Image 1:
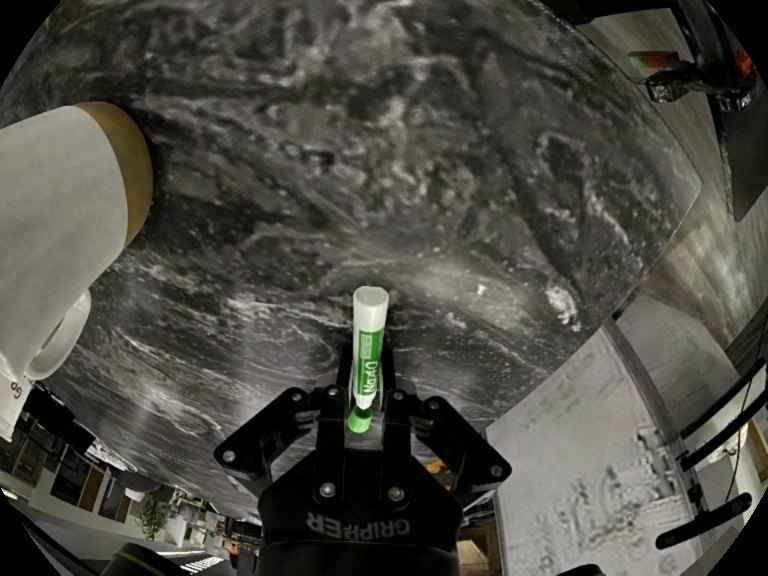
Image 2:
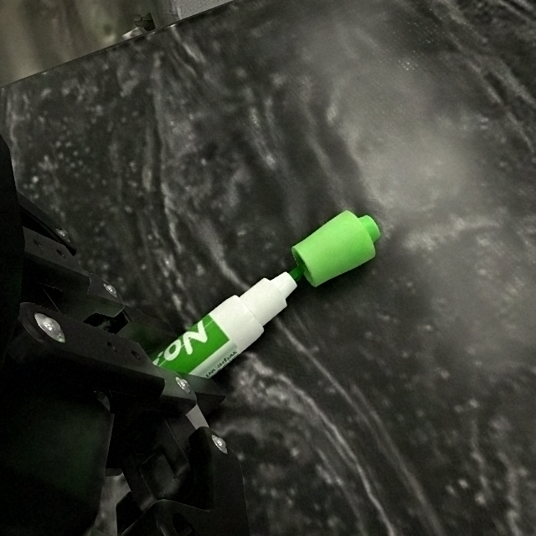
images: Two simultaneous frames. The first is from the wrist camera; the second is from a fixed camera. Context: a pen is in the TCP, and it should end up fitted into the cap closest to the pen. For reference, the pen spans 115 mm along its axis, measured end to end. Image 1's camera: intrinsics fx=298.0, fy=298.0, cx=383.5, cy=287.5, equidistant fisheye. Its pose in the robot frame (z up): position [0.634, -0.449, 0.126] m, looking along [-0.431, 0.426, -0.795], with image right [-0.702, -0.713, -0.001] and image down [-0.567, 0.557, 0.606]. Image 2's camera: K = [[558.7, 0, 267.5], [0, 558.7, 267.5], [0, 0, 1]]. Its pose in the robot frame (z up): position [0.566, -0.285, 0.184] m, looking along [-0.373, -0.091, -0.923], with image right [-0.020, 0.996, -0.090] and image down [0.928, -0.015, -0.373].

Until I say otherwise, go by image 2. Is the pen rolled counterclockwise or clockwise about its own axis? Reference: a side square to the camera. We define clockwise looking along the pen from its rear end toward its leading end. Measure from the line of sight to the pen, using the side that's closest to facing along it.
Counterclockwise
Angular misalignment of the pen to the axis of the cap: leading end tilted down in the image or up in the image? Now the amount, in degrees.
8° up
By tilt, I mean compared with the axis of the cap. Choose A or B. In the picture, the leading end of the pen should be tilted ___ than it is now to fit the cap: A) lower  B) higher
A
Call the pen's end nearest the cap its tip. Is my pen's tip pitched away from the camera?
Yes.
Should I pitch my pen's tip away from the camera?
No.
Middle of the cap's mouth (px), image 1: (363, 411)
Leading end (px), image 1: (363, 410)
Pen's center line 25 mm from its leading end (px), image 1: (364, 393)
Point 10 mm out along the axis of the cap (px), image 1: (365, 405)
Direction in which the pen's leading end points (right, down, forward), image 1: [-0.09, 0.80, 0.60]
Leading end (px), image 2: (302, 268)
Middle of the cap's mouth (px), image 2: (303, 267)
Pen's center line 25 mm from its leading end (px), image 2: (244, 315)
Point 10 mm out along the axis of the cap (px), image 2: (277, 282)
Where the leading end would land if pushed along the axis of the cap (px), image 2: (303, 268)
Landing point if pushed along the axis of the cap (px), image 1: (363, 410)
